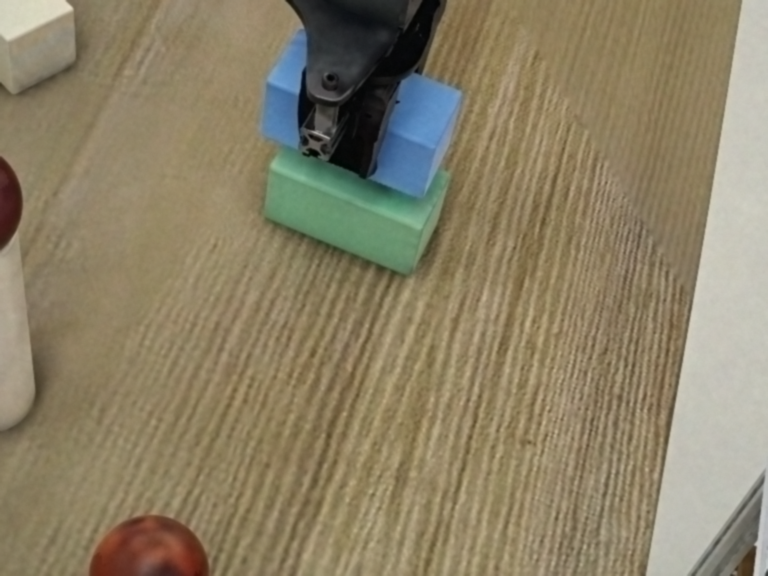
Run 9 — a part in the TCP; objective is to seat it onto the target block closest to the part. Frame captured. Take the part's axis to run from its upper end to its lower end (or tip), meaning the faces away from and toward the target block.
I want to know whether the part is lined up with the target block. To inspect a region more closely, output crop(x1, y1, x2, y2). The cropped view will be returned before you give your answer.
crop(180, 20, 550, 390)
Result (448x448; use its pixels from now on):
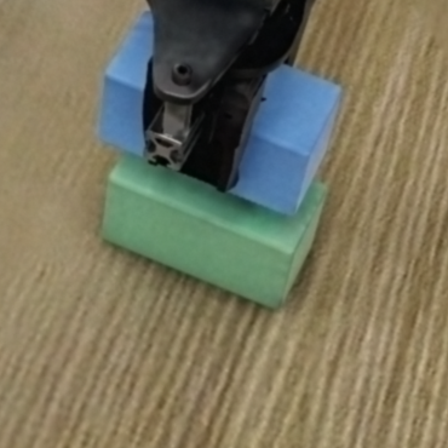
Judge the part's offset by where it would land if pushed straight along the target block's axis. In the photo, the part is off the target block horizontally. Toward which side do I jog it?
The right side
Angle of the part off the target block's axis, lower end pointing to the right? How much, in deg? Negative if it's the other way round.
0
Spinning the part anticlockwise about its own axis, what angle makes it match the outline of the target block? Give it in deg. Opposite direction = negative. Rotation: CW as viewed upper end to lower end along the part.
1
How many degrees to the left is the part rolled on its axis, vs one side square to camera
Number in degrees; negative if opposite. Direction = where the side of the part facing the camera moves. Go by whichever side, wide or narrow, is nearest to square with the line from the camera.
14
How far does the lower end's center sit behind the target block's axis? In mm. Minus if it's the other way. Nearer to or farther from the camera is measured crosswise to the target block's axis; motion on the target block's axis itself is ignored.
2
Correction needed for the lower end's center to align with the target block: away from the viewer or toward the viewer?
toward
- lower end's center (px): (212, 146)
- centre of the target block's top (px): (218, 178)
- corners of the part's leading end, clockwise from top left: (135, 75), (327, 151), (292, 219), (95, 140)
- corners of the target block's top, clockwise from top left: (144, 110), (328, 180), (295, 250), (105, 177)
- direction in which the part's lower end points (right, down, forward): [-0.14, 0.57, 0.81]
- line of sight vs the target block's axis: 41 degrees
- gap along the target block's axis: 11 mm
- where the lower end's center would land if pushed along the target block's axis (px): (207, 170)
